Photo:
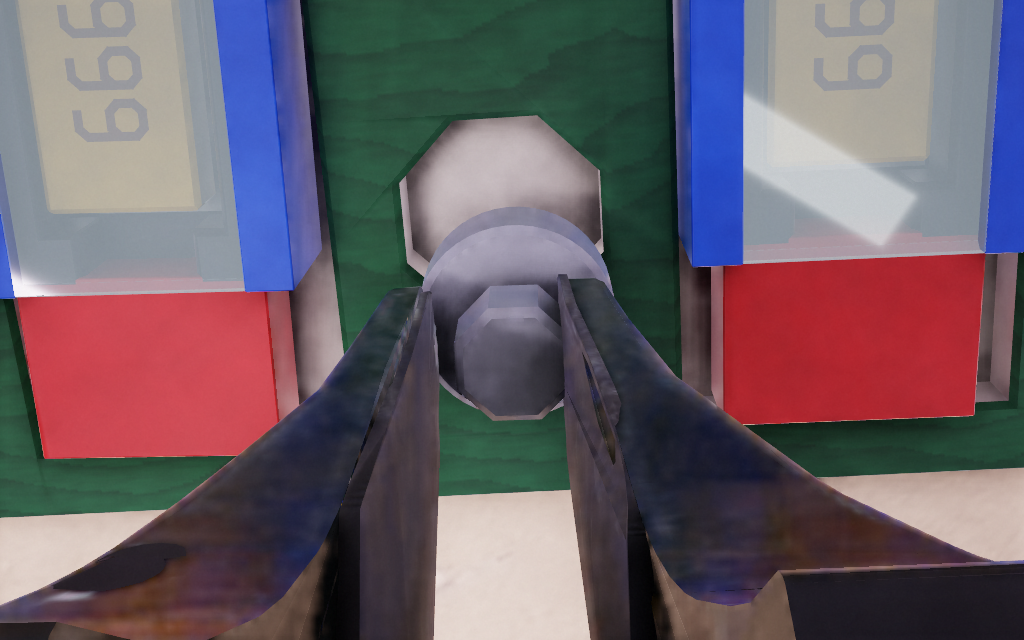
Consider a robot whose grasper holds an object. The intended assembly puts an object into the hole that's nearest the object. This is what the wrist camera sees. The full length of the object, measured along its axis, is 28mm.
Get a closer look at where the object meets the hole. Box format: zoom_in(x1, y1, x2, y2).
zoom_in(330, 0, 940, 610)
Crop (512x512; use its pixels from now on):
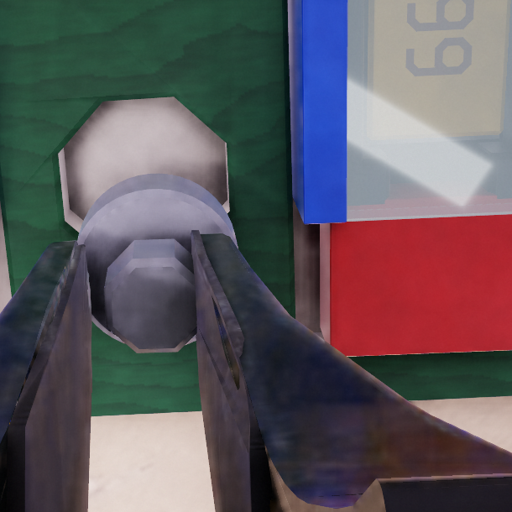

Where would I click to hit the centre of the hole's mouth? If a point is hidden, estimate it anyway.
[143, 184]

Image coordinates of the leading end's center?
[157, 249]

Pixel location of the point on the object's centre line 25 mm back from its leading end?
[155, 301]

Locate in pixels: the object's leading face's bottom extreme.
[156, 323]

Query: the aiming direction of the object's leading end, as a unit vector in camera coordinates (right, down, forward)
[0.01, -0.31, 0.95]

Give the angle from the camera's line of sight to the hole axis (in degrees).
13.7°

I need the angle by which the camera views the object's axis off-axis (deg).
17.0°

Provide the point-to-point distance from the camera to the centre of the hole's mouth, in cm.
17.5 cm

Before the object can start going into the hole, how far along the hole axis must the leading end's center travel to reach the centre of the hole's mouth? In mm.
Can't tell exactly from nearly end-on: about 8 to 27 mm. A look from the side would settle it.

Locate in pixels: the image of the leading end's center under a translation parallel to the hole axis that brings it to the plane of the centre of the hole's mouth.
[158, 230]

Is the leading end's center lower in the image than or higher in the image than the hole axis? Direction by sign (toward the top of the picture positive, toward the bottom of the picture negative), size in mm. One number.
-8

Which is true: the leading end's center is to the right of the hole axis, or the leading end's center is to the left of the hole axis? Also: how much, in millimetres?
right, 3 mm

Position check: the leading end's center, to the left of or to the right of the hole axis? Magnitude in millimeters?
right, 3 mm
